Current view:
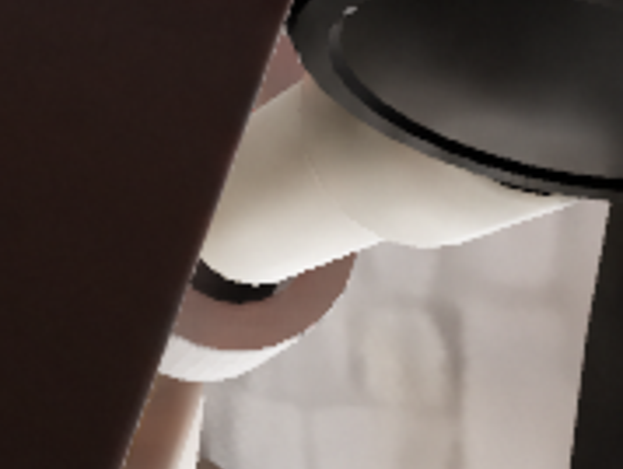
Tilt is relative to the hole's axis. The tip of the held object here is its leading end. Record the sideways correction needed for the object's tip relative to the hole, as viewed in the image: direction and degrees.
Right, 12°
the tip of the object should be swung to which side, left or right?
right
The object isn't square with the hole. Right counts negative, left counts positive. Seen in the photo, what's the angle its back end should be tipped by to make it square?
12°
